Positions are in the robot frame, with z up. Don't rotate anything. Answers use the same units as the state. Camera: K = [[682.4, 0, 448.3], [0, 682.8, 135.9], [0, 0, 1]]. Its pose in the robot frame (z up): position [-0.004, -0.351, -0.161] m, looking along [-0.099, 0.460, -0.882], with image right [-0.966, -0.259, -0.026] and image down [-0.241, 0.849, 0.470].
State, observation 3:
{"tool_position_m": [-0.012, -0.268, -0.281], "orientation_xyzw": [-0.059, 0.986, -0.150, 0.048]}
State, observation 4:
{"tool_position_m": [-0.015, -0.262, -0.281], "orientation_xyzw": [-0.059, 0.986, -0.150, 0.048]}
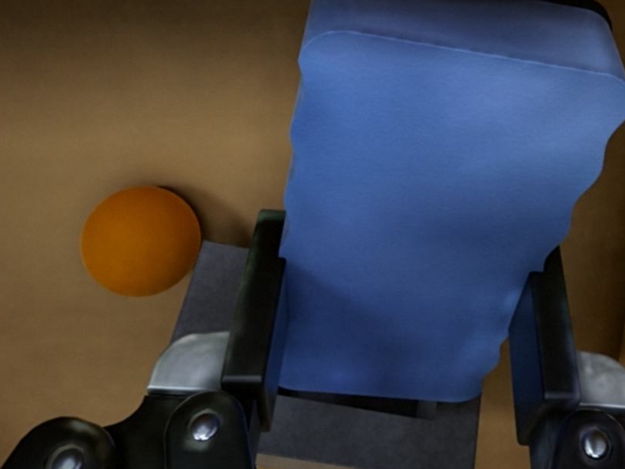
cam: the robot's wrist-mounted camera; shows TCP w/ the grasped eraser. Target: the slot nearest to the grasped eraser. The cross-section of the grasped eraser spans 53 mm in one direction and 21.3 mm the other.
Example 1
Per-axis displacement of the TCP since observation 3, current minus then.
[-0.003, 0.006, 0.000]

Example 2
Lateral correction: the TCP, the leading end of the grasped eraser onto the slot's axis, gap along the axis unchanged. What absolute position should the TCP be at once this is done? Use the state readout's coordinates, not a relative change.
[-0.012, -0.264, -0.284]

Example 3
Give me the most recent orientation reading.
[-0.059, 0.986, -0.150, 0.048]
